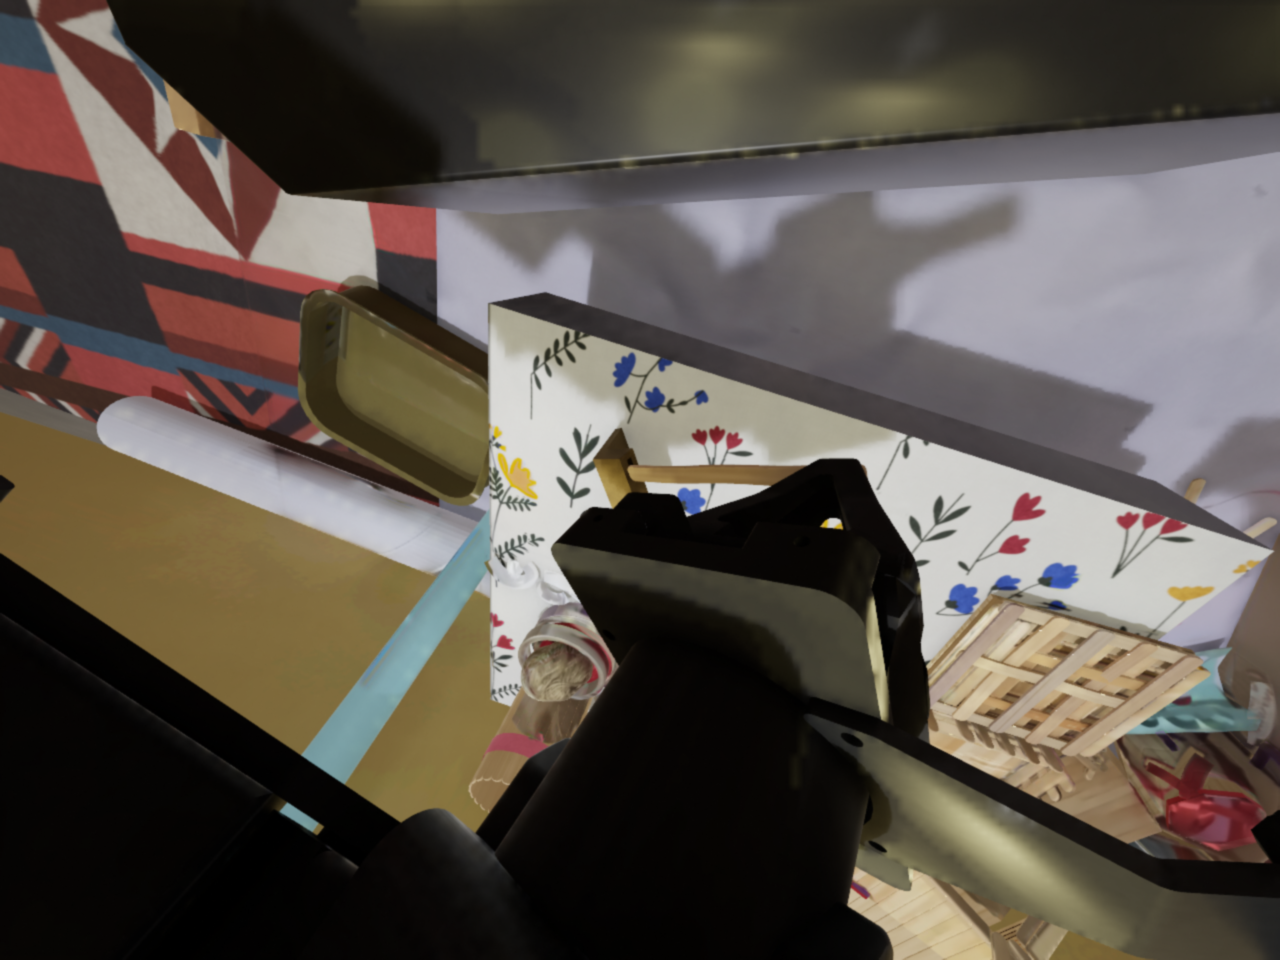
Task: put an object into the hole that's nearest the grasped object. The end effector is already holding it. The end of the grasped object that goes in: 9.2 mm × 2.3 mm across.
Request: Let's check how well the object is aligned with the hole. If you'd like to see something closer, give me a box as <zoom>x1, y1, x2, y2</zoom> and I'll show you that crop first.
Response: <zoom>550, 400, 690, 540</zoom>
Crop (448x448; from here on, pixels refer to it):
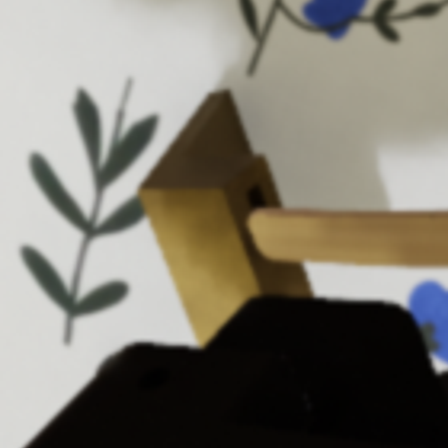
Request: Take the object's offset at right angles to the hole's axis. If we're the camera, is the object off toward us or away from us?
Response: toward us
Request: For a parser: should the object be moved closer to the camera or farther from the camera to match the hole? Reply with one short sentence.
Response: It should be moved farther from the camera.
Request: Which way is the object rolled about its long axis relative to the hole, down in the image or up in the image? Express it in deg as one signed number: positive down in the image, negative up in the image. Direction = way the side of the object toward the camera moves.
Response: 5
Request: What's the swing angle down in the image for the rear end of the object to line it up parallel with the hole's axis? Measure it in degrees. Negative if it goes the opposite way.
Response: 0
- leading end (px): (256, 234)
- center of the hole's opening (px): (261, 214)
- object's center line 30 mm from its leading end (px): (406, 235)
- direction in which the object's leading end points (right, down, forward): [-0.77, -0.02, 0.64]
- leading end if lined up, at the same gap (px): (319, 214)
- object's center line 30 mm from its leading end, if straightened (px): (405, 236)
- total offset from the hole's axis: 16.8 mm
